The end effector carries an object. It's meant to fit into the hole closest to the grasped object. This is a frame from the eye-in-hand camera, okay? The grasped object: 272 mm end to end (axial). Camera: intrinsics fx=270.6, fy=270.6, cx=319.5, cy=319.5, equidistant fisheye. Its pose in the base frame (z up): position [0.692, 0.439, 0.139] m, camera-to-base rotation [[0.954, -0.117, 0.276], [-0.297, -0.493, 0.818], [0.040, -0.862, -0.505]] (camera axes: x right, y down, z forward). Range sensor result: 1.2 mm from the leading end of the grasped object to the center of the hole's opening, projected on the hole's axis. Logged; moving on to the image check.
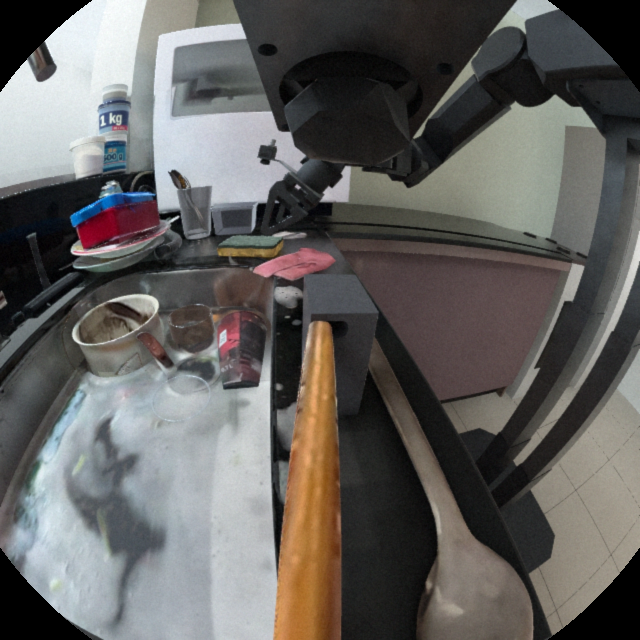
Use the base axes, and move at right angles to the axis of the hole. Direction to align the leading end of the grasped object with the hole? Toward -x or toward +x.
+x
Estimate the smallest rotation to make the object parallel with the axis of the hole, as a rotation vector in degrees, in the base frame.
[-5, 1, 8]
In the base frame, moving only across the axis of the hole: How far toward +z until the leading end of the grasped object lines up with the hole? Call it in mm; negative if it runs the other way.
-2.3
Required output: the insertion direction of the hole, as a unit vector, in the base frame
[0.19, 0.98, 0.00]
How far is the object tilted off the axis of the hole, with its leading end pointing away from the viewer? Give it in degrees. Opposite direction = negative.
-3
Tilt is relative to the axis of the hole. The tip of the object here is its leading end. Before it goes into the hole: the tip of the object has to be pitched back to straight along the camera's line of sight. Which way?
Away from the lens
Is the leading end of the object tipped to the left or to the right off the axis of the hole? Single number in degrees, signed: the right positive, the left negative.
9
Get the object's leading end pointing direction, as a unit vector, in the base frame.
[0.31, 0.95, 0.09]
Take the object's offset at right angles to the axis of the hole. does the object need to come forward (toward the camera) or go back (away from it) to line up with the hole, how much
back, 4.0 mm
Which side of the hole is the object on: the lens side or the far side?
the lens side
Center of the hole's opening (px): (333, 329)
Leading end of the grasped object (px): (320, 327)
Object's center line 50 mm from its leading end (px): (316, 413)
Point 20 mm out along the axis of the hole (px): (340, 354)
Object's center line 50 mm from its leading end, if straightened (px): (336, 405)
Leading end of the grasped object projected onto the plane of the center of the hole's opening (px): (319, 326)
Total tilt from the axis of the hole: 9°
